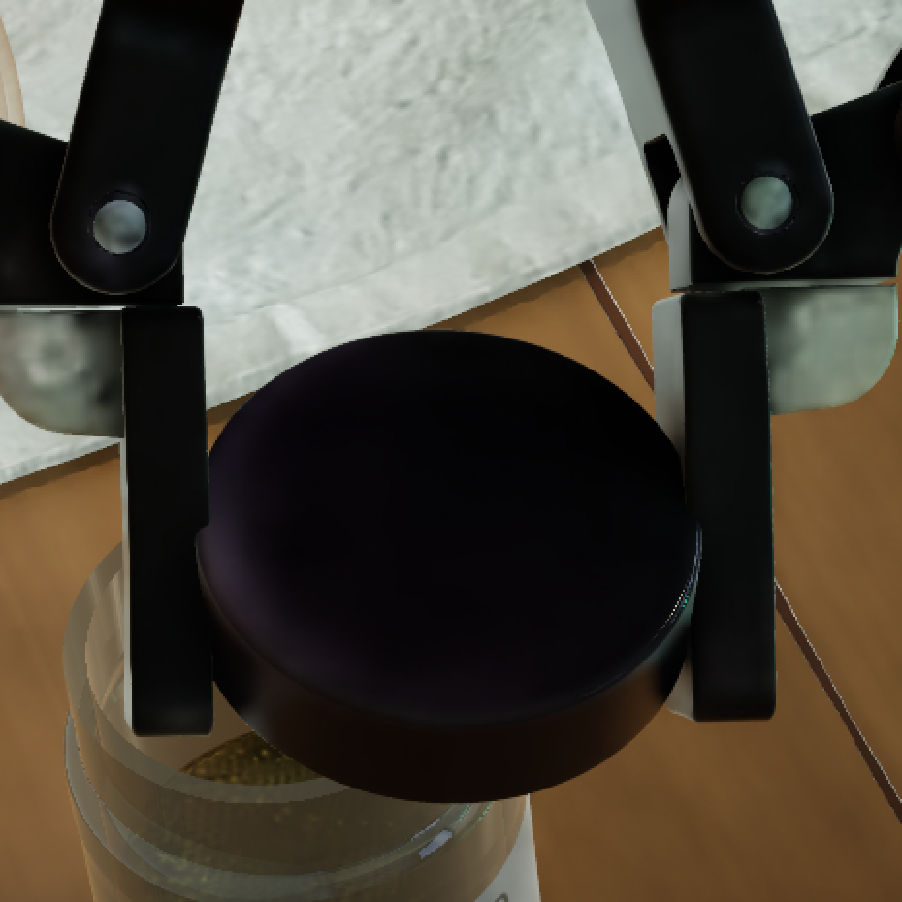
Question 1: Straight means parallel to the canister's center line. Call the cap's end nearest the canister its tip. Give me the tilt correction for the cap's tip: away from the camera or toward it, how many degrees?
Toward the camera, 5°
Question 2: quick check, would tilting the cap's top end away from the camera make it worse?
no
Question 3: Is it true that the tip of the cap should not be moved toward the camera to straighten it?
No
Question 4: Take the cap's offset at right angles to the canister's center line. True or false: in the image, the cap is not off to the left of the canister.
True
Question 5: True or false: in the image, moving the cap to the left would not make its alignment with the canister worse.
True
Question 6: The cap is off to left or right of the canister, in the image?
Right
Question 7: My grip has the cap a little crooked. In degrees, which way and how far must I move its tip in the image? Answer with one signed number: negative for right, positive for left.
-7°
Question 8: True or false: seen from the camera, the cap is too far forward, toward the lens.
True
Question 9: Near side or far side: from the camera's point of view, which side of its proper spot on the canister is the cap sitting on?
Near side
